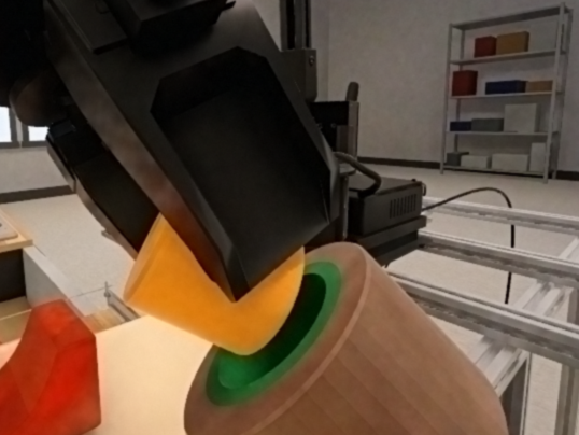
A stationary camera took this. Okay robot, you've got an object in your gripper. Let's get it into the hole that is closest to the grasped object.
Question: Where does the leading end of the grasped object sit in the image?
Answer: [266, 289]
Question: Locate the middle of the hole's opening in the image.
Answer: [269, 326]
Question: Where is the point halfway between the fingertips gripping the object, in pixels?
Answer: [243, 267]
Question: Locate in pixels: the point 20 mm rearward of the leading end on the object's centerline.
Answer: [176, 246]
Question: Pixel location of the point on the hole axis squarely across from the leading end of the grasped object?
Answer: [252, 308]
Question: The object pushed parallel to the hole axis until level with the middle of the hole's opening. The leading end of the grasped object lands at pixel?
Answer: [283, 307]
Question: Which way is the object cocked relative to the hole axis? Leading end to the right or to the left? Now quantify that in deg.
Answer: right, 20°
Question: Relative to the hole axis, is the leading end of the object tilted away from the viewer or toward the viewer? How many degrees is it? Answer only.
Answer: away, 7°
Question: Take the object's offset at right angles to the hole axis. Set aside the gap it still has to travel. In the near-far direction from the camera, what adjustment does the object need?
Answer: Move it nearer the camera.
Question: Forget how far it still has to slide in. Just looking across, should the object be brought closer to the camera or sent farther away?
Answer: closer
